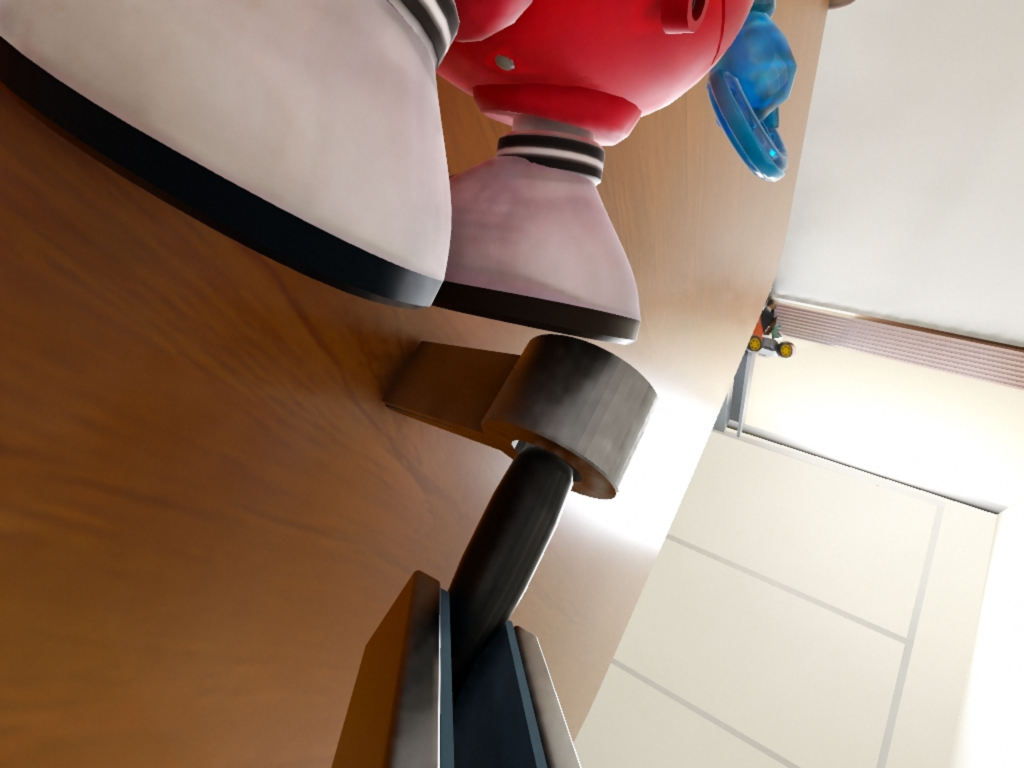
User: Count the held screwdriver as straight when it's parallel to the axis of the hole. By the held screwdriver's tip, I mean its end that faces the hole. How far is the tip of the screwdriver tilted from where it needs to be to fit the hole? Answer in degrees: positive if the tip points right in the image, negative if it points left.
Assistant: -2°

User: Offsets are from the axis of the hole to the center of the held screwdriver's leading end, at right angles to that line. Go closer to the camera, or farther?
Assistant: Farther.

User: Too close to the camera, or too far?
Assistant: Too close.

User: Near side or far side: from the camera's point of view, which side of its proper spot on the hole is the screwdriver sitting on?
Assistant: Near side
